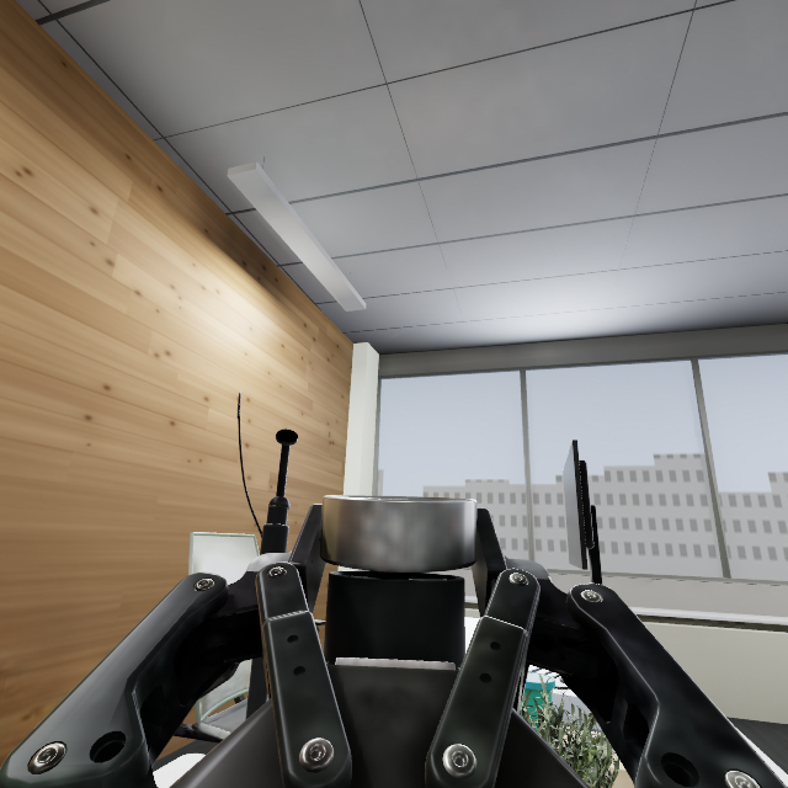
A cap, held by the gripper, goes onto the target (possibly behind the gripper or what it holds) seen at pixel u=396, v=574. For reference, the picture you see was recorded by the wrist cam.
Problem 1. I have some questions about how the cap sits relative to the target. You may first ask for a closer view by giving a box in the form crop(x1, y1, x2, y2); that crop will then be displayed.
crop(250, 420, 520, 690)
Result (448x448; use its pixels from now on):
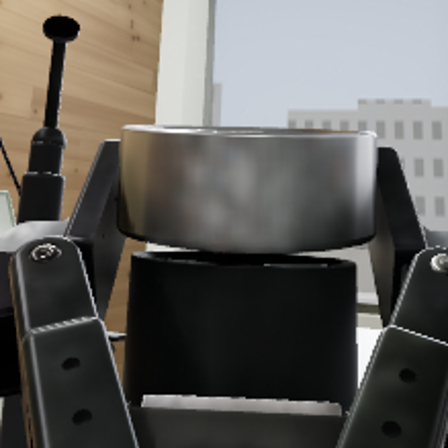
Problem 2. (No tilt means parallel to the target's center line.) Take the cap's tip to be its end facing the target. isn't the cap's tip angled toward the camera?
no
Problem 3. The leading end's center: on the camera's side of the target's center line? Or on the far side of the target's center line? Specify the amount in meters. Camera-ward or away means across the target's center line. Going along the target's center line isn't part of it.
Can't tell exactly from this view: probably between 0.0140 m to the camera's side and 0.0160 m to the far side. A closer look or another angle would help.
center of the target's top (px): x=243, y=257
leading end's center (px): x=246, y=232
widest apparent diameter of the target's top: 226 px
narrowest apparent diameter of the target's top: 14 px
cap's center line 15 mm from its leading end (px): x=248, y=161
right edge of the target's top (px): x=357, y=261
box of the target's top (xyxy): [131, 249, 357, 266]
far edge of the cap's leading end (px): x=246, y=215
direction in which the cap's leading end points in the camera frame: [-0.03, 0.98, -0.19]
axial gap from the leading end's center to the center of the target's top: 0.0052 m
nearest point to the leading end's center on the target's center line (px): x=244, y=232
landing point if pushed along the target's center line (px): x=245, y=257
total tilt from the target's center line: 6 degrees
